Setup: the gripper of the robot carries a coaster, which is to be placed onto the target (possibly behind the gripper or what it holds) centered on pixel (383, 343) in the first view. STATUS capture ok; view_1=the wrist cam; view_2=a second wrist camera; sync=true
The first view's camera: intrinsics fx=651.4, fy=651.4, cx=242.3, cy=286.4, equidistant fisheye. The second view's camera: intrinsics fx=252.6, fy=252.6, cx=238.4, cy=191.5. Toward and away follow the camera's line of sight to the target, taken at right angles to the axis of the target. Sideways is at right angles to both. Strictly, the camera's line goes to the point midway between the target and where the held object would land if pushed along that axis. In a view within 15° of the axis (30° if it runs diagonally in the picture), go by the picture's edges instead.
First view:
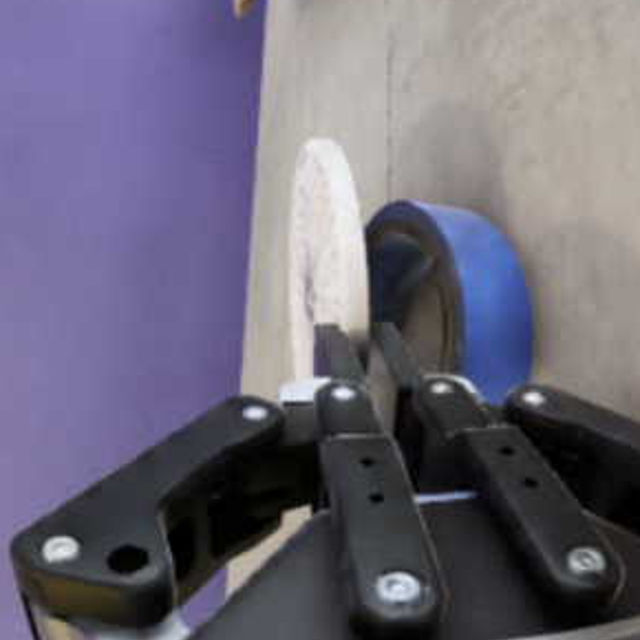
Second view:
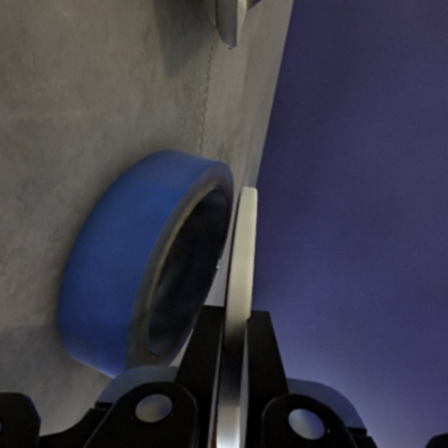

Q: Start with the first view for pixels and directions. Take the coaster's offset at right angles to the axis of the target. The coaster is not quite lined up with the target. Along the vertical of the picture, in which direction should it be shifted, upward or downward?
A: Downward

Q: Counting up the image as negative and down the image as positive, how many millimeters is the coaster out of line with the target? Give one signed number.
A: -13.1 mm

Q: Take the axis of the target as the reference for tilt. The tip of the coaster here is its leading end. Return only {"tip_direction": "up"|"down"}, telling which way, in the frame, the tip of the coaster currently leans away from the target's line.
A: {"tip_direction": "up"}

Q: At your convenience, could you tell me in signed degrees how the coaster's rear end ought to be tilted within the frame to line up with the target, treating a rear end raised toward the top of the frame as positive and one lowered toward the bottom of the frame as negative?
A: +7.6°

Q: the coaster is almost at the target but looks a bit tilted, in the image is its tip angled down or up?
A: its tip is angled up.

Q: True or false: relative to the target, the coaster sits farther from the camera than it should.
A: True

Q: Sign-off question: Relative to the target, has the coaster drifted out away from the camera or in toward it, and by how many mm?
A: Out away from the camera, 4.3 mm

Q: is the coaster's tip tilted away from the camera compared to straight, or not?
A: no

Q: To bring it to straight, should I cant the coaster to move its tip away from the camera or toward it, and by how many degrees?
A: Tip away from the camera, 11.5°
